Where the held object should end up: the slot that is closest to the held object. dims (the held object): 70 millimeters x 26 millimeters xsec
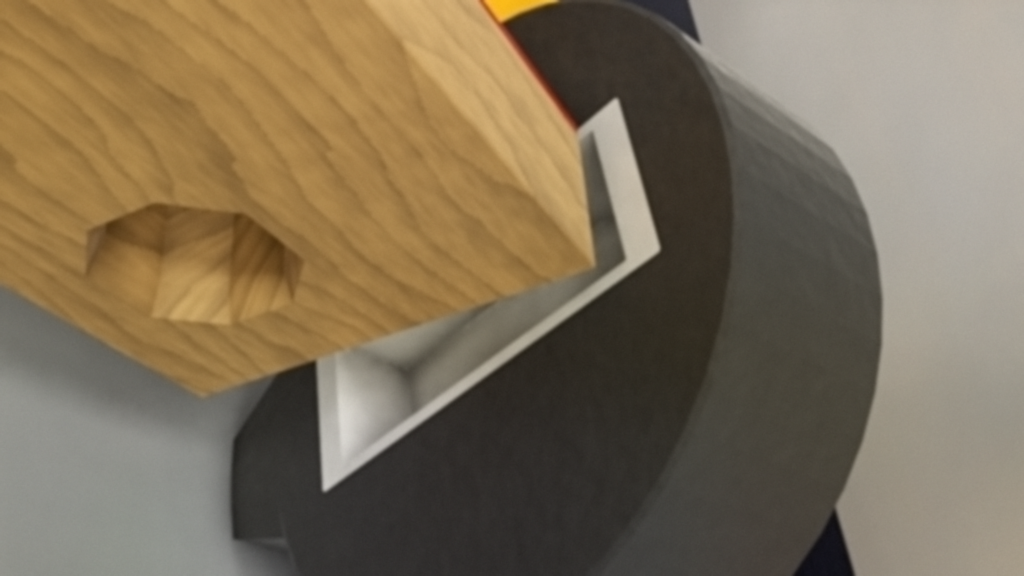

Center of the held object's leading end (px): [383, 266]
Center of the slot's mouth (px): [460, 308]
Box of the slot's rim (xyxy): [334, 129, 626, 467]
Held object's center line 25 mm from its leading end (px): [288, 184]
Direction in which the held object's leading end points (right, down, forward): [0.45, 0.45, 0.77]
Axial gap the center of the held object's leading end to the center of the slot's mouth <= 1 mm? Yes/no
No
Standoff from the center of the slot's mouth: 19.1 mm
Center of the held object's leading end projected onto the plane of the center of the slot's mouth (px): [474, 303]
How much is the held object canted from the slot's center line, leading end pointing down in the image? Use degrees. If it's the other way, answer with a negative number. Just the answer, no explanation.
12.8
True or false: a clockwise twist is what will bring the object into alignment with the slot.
False
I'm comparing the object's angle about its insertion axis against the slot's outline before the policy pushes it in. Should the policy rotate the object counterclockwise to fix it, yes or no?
Yes.
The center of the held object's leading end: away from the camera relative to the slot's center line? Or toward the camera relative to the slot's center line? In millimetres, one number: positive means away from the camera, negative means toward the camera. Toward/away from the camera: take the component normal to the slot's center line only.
-3.3
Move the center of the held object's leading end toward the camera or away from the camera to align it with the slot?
Away
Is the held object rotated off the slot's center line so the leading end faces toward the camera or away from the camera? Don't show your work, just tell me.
Away
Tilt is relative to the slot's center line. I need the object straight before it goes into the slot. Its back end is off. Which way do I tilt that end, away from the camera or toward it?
Away from the camera.
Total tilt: 20.1°
